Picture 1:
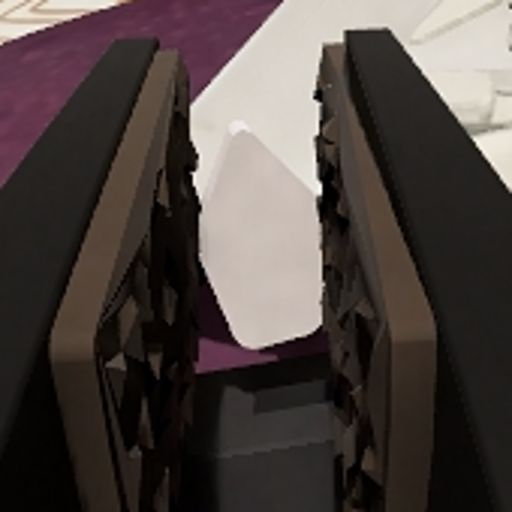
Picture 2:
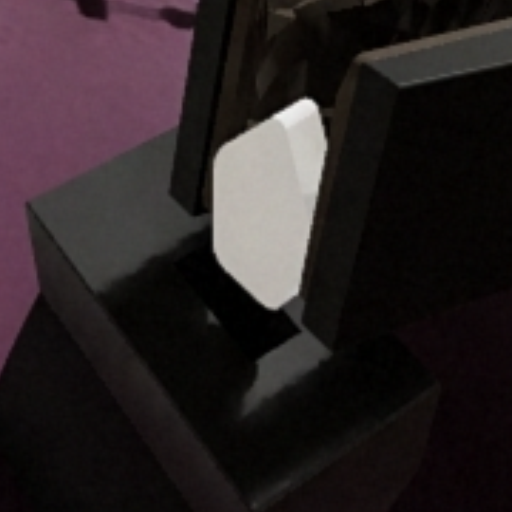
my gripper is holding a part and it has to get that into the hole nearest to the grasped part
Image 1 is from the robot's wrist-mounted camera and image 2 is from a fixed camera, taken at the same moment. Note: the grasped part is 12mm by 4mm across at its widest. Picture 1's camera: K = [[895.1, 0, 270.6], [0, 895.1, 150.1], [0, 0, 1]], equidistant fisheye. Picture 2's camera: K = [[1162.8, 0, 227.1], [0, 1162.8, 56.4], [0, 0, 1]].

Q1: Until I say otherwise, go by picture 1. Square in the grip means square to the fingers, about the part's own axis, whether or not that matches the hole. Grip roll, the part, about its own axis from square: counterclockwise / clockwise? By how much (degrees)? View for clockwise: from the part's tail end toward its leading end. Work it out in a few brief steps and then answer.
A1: Across its leading end, its midline runs from x=235, y=343 to x=321, y=324
Square in the fingers, that would run from x=235, y=340 to x=322, y=327
So it's rolled about 9° counterclockwise
Answer: 9° counterclockwise
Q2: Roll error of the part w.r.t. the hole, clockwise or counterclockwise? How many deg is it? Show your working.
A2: Across its leading end, its midline runs from x=235, y=343 to x=321, y=324
Matched to the hole, that would run from x=235, y=340 to x=322, y=327
So it's rolled about 9° counterclockwise
Answer: 9° counterclockwise
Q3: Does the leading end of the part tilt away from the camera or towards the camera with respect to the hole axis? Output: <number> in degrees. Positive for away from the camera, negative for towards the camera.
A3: 9
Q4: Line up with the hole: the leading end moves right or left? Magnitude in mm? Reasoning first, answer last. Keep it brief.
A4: Leading end at x=278, y=334, hole at x=323, y=390
Gap along the axis ≈ 6.9 mm
Pushed straight in, it lands at x=291, y=397
Its miss has a component of 32.5 px left
Scale that way ≈ 10.0 px/mm
Offset = 32.5 / 10.0 = 3.2 mm
Answer: 3.2 mm right
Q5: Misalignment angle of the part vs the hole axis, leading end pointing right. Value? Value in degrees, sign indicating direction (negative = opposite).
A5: -1
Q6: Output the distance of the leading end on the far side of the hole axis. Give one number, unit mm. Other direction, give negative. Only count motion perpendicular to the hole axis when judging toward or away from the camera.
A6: -0.1
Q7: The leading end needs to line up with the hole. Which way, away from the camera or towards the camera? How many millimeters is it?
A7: 0.1 mm away
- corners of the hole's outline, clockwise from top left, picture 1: x=255, y=391, x=389, y=367, x=395, y=389, x=253, y=414
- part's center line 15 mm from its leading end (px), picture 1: x=253, y=190
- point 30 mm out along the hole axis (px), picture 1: x=266, y=94
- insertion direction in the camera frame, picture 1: [0.19, 0.98, 0.11]
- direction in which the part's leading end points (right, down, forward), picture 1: [0.16, 0.95, 0.26]
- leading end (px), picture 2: x=259, y=277
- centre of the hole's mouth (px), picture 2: x=235, y=296
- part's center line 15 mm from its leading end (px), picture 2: x=281, y=163
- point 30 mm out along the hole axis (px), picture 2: x=242, y=88
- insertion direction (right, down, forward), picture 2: [-0.01, 0.71, 0.70]
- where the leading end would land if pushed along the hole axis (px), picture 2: x=256, y=318
